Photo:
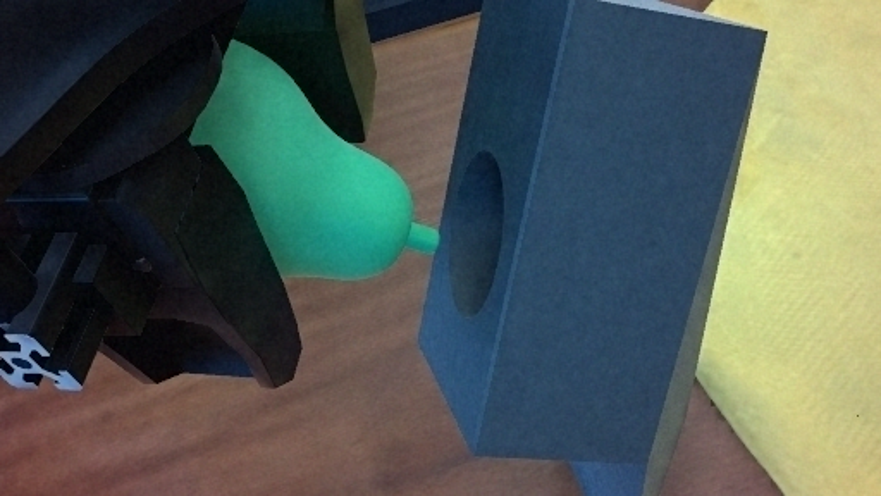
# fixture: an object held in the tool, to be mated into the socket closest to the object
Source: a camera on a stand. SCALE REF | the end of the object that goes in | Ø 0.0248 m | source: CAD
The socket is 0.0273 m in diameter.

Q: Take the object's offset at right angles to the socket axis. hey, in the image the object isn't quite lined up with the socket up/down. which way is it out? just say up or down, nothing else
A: down
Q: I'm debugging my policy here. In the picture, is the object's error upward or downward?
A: Downward
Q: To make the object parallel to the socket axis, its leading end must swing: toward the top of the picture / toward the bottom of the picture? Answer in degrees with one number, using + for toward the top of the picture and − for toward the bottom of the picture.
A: +10
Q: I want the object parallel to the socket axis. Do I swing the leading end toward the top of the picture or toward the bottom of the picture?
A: up
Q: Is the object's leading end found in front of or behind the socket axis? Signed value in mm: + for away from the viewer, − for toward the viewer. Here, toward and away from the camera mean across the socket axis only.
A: +11.1
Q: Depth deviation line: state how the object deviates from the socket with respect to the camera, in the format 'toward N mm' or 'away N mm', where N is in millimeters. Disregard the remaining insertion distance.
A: away 11.1 mm
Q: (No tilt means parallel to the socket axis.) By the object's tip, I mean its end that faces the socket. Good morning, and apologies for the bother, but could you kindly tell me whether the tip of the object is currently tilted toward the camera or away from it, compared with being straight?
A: Away
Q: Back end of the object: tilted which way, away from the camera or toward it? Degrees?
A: Toward the camera, 6°
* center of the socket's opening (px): (474, 234)
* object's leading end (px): (436, 243)
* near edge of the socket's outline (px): (502, 236)
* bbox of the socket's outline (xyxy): [449, 150, 503, 318]
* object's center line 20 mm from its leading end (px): (327, 209)
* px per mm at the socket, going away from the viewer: 1.9
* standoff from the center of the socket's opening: 3.2 mm
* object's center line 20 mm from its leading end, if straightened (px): (320, 230)
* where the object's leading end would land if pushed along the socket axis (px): (453, 244)
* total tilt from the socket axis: 12°
